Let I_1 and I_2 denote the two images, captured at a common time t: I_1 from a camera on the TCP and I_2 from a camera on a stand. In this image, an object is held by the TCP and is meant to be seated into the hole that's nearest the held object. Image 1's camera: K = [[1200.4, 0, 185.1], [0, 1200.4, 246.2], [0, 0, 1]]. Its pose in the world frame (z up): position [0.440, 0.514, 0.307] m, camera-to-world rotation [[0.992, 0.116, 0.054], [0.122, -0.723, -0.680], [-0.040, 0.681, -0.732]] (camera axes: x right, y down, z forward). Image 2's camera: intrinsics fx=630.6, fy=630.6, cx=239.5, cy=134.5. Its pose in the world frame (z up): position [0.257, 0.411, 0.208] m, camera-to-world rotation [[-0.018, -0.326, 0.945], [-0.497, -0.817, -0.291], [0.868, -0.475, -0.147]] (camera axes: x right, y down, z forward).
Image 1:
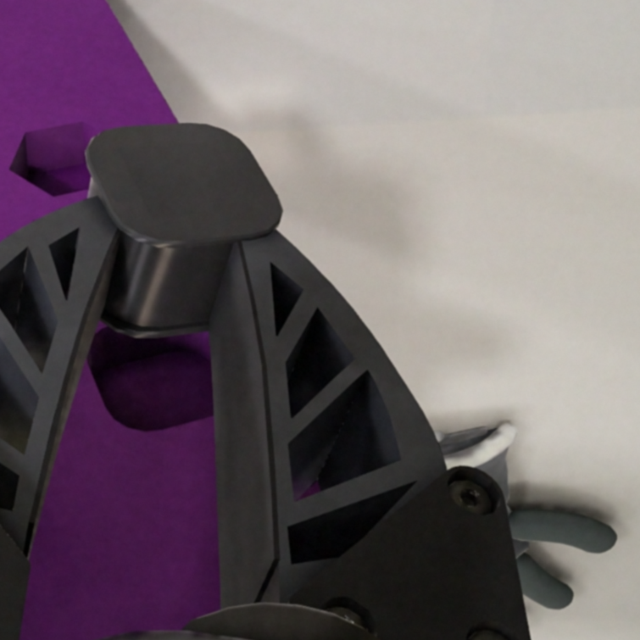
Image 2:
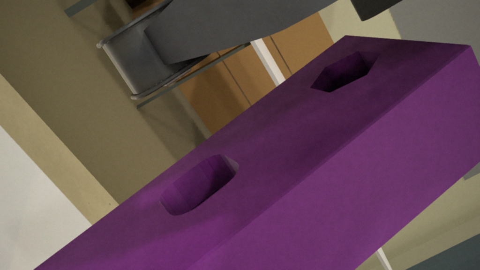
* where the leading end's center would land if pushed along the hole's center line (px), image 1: x=155, y=419
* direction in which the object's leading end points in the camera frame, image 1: [-0.20, 0.73, 0.65]
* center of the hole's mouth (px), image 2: x=198, y=183
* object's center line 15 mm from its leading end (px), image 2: x=146, y=36
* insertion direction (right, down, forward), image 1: [-0.03, 0.73, 0.68]
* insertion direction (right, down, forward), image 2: [0.49, 0.78, 0.37]
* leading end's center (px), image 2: x=173, y=78
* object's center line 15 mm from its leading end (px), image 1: x=176, y=208
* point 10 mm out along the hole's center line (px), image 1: x=167, y=330
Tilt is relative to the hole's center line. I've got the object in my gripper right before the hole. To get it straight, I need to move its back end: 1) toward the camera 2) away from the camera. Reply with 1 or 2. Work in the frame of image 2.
1
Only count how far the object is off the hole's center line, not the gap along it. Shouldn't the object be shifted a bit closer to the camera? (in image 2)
No
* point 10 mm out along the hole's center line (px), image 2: x=182, y=160
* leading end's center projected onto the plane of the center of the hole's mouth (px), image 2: x=231, y=167
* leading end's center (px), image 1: x=158, y=278
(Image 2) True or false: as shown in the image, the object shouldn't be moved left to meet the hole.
False
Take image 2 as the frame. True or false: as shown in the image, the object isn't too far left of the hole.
True
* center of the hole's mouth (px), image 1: x=166, y=366
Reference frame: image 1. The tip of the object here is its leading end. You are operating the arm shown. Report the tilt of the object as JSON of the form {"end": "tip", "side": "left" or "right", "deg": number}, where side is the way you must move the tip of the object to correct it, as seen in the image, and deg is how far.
{"end": "tip", "side": "right", "deg": 10}
